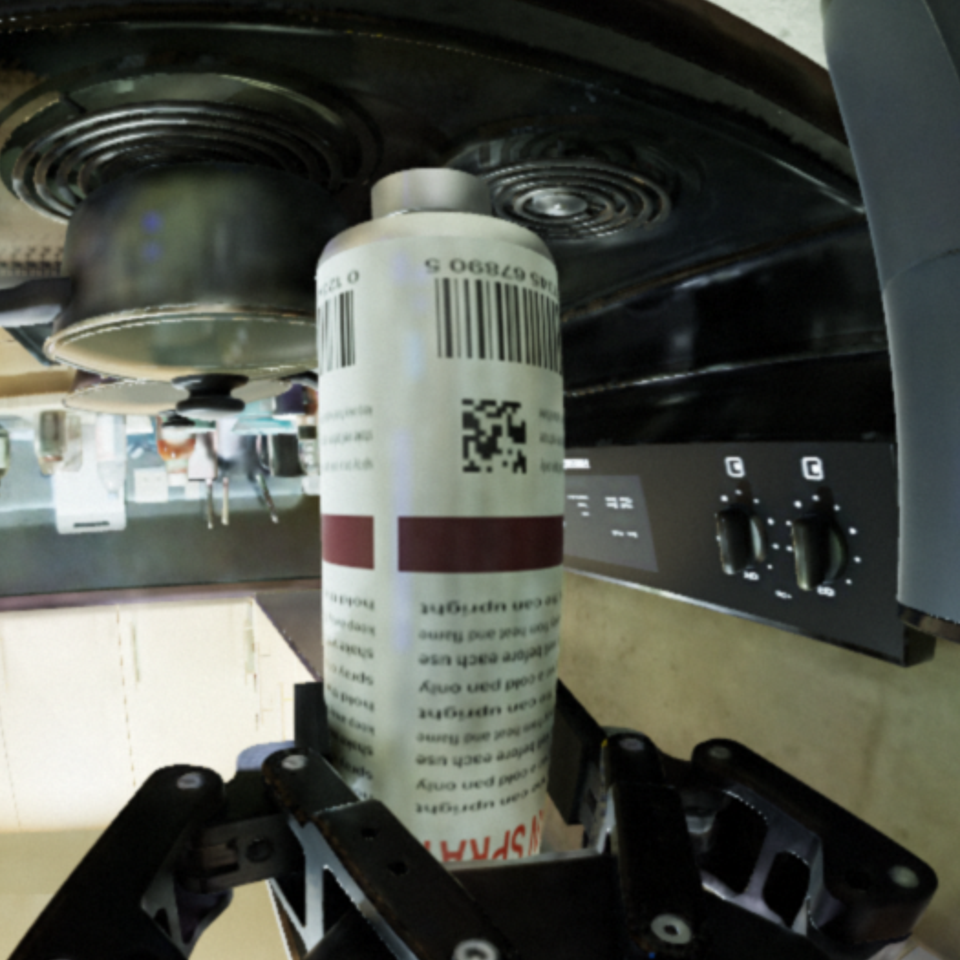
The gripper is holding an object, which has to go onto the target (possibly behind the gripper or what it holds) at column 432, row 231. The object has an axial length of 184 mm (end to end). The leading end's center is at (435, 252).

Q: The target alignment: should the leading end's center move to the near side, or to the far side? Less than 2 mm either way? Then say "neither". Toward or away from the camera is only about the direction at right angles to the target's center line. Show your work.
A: Leading end at (435, 252), target at (432, 231)
Gap along the axis ≈ 3.6 mm
Pushed straight on, it lands at (434, 237)
Its miss has a component of 6.9 px to the far side
Scale that way ≈ 1.55 px/mm
Offset = 6.9 / 1.55 = 4.5 mm
=> Near side
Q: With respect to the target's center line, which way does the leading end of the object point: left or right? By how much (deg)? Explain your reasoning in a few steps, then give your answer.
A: Leading end at (435, 252)
50 mm back along its center line: (442, 471)
If it were straight, that would be at (442, 471)
The difference has a component of 0.2 px left
At about 4.58 px/mm, that's 0.2 / 4.58 = 0.0 mm
Its tail end leans asin(0.0 / 50) = 0° that way
=> 0 deg
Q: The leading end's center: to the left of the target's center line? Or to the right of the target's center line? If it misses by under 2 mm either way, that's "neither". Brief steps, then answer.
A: Leading end at (435, 252), target at (432, 231)
Gap along the axis ≈ 3.6 mm
Pushed straight on, it lands at (434, 237)
Its miss has a component of 1.1 px right
Scale that way ≈ 4.54 px/mm
Offset = 1.1 / 4.54 = 0.2 mm
=> neither
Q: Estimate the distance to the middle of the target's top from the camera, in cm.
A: 15.5 cm
